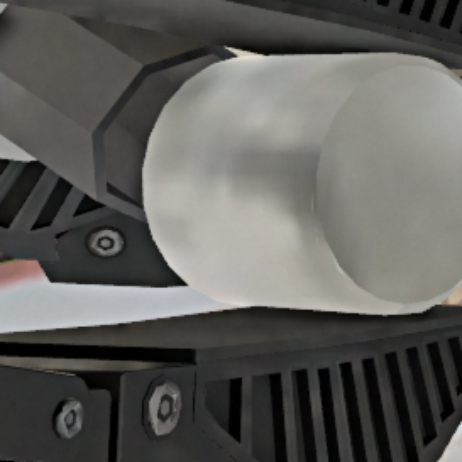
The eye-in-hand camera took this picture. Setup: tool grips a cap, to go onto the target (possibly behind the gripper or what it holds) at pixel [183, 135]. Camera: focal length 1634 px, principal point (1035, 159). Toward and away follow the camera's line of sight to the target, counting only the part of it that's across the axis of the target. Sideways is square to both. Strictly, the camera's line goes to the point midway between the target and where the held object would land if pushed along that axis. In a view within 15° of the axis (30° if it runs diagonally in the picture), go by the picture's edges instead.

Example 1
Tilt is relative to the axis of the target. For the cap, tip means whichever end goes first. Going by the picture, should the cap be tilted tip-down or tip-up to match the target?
tip-up
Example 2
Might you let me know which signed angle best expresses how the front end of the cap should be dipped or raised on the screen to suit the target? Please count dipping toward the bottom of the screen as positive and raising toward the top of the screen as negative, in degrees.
-21°
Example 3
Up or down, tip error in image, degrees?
Down 21°
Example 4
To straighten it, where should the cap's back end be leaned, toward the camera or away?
It should be leaned away from the camera.
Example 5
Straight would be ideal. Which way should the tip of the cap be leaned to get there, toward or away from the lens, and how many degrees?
Toward the lens, 15°
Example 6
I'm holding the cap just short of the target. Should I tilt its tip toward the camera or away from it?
Toward the camera.
